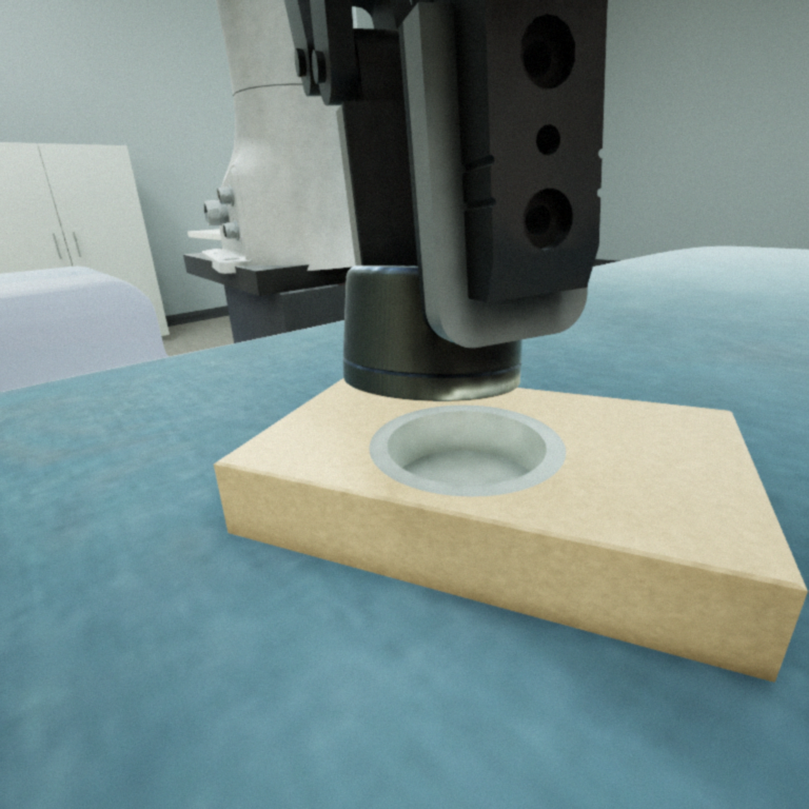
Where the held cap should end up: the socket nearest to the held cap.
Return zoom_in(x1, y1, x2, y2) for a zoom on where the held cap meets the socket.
zoom_in(150, 220, 640, 710)
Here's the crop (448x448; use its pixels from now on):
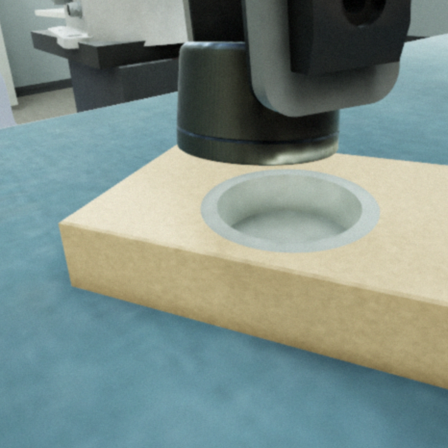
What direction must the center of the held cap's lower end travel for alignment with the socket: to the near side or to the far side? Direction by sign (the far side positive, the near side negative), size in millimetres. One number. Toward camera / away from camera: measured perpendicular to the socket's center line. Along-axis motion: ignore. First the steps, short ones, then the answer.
Bottom at (256, 145), socket at (288, 203)
Gap along the axis ≈ 21.7 mm
Pushed straight in, it lands at (258, 242)
Its miss has a component of 38.6 px to the near side
Scale that way ≈ 2.18 px/mm
Offset = 38.6 / 2.18 = 17.7 mm
=> +17.7
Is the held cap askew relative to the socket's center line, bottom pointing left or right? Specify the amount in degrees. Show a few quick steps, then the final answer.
Bottom at (256, 145)
10 mm back along its center line: (258, 93)
If it were straight, that would be at (255, 94)
The difference has a component of 2.3 px right
At about 5.38 px/mm, that's 2.3 / 5.38 = 0.4 mm
Its upper end leans asin(0.4 / 10) = 2° that way, so its bottom points left
=> Left, 2°
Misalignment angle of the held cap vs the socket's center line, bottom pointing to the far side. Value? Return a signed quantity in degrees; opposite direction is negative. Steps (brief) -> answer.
If it were straight, the held cap would be seen about 70° from end-on
It's seen about 77° from end-on
Its upper end leans 77 - 70 = 7° to the far side, so its bottom points to the near side
=> -7
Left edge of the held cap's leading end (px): (178, 142)
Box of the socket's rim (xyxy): [216, 174, 361, 241]
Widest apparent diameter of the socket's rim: 145 px
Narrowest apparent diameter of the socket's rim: 67 px
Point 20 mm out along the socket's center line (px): (289, 125)
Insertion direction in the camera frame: [0.04, 0.92, 0.39]
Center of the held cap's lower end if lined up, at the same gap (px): (289, 118)
